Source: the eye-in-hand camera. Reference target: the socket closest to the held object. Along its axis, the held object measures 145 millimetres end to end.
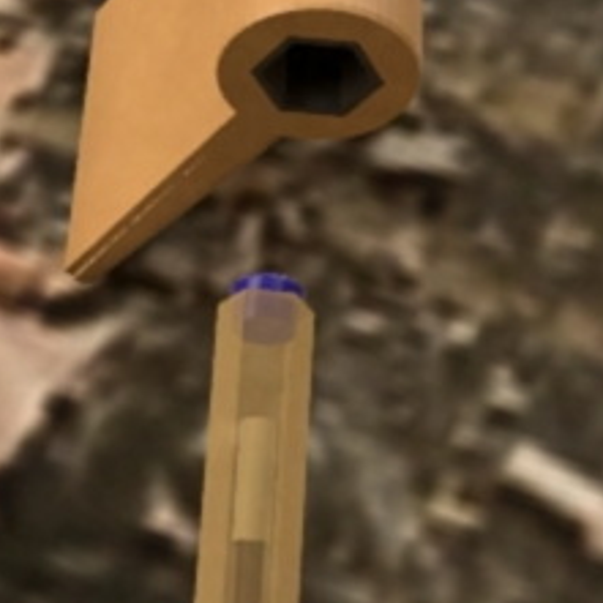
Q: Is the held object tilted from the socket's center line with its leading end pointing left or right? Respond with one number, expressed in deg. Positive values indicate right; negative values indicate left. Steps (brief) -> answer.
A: Leading end at (267, 286)
20 mm back along its center line: (252, 519)
If it were straight, that would be at (255, 508)
The difference has a component of 3.6 px left
At about 13.15 px/mm, that's 3.6 / 13.15 = 0.3 mm
Its tail end leans asin(0.3 / 20) = 1° that way, so its leading end points right
So: +1
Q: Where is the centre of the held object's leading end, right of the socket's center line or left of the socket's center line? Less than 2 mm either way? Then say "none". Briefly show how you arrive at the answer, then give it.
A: Leading end at (267, 286), socket at (317, 77)
Gap along the axis ≈ 18.5 mm
Pushed straight in, it lands at (277, 108)
Its miss has a component of 38.3 px left
Scale that way ≈ 11.74 px/mm
Offset = 38.3 / 11.74 = 3.3 mm
So: left
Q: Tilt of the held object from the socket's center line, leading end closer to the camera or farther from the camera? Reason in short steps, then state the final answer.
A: If it were straight, the held object would be seen about 57° from end-on
It's seen about 63° from end-on
Its tail end leans 63 - 57 = 6° farther from the camera, so its leading end points closer to the camera
So: closer
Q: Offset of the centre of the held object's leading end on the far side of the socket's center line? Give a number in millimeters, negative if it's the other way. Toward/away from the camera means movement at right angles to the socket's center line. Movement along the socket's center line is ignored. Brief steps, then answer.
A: Leading end at (267, 286), socket at (317, 77)
Gap along the axis ≈ 18.5 mm
Pushed straight in, it lands at (277, 108)
Its miss has a component of 32.1 px farther from the camera
Scale that way ≈ 7.5 px/mm
Offset = 32.1 / 7.5 = 4.3 mm
So: +4.3
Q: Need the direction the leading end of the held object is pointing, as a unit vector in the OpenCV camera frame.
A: [0.09, -0.91, 0.41]
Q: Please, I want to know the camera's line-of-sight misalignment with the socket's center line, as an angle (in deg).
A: 50
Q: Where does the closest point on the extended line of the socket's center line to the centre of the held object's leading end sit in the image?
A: (310, 259)
